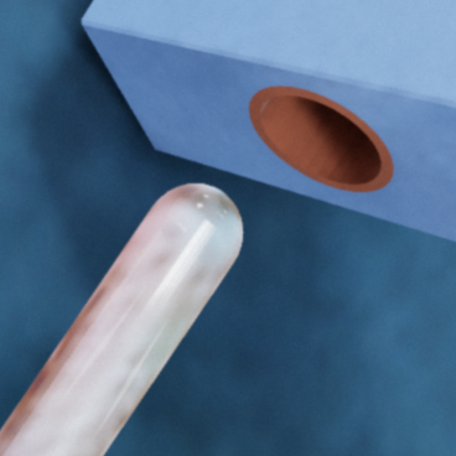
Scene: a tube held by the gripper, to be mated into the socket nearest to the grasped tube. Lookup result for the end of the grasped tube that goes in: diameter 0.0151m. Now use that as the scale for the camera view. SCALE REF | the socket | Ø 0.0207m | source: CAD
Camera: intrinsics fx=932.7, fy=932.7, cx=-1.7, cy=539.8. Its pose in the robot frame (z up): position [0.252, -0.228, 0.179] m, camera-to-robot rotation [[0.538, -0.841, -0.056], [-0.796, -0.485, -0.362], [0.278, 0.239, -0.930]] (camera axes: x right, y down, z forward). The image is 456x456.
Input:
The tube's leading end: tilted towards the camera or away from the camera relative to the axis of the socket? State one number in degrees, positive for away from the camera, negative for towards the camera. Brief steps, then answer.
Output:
Leading end at (219, 195)
30 mm back along its center line: (110, 356)
If it were straight, that would be at (113, 361)
The difference has a component of 2.7 px towards the camera
At about 1.14 px/mm, that's 2.7 / 1.14 = 2.4 mm
Its rear end leans asin(2.4 / 30) = 5° that way, so its leading end points away from the camera
Answer: 5

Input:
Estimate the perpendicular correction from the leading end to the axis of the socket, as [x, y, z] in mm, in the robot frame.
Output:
[0.0, -8.3, 2.1]

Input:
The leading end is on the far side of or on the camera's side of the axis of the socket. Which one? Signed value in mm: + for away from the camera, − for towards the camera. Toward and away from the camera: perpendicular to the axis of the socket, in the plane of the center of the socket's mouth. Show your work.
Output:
Leading end at (219, 195), socket at (319, 141)
Gap along the axis ≈ 15.3 mm
Pushed straight in, it lands at (274, 109)
Its miss has a component of 4.1 px towards the camera
Scale that way ≈ 3.19 px/mm
Offset = 4.1 / 3.19 = 1.3 mm
Answer: -1.3

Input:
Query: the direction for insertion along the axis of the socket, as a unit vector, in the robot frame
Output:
[1.00, 0.00, 0.00]
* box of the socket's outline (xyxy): [260, 95, 381, 184]
